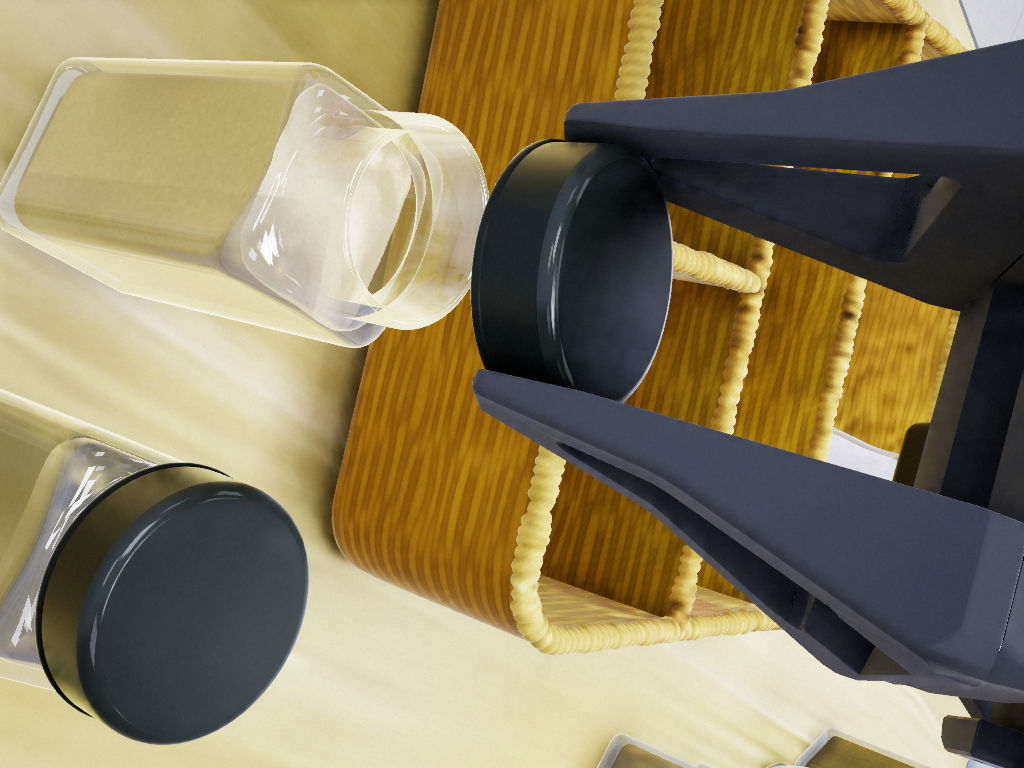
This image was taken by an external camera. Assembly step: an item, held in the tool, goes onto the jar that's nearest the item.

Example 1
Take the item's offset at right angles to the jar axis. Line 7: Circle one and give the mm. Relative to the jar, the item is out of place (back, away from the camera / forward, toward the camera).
Back, away from the camera, 2.6 mm

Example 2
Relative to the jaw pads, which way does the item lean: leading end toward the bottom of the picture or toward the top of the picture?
Down

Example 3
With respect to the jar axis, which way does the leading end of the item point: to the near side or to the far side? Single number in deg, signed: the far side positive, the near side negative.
-8

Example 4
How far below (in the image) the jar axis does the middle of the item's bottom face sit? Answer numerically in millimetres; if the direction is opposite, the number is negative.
5.1

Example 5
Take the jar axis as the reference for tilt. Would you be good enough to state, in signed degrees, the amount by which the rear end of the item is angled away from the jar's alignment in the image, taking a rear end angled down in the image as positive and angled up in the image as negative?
-3°

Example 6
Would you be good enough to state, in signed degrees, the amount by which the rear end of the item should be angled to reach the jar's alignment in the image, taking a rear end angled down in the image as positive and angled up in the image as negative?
+3°
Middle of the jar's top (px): (421, 224)
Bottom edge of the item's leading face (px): (530, 408)
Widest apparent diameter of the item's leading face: 270 px
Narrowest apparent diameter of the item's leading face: 137 px
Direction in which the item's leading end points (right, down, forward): [-0.84, -0.13, 0.52]

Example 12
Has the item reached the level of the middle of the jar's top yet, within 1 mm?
No
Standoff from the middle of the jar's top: 26.8 mm
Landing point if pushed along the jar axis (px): (427, 255)
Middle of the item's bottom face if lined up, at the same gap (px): (540, 242)
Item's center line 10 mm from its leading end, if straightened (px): (593, 283)
